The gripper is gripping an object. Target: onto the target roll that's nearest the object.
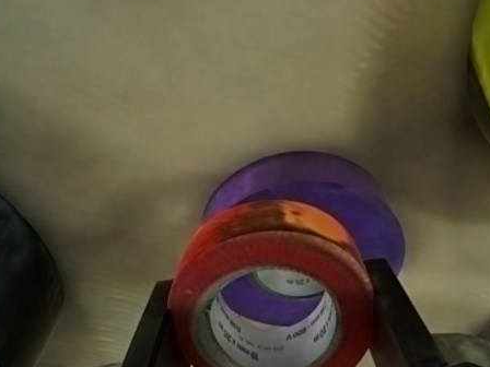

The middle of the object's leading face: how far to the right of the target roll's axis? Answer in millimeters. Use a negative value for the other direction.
-9.9
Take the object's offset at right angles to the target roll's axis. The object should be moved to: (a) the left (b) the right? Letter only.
b
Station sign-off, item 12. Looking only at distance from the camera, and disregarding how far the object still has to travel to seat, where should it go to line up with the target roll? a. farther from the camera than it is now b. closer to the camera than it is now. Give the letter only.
a
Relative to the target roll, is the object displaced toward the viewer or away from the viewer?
Toward the viewer
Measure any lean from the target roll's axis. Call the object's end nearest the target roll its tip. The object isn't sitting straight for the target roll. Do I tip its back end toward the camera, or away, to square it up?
Away
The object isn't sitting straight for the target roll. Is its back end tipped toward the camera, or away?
Toward
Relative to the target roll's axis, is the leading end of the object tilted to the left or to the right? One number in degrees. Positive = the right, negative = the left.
-1
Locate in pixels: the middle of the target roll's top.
x=301, y=267
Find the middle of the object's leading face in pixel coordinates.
x=271, y=284
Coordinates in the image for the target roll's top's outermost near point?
x=296, y=181
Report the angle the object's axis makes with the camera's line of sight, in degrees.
35
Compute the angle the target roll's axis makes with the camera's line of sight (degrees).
47
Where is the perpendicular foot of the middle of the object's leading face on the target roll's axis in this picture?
x=309, y=324
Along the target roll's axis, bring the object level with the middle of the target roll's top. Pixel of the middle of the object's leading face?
x=268, y=228
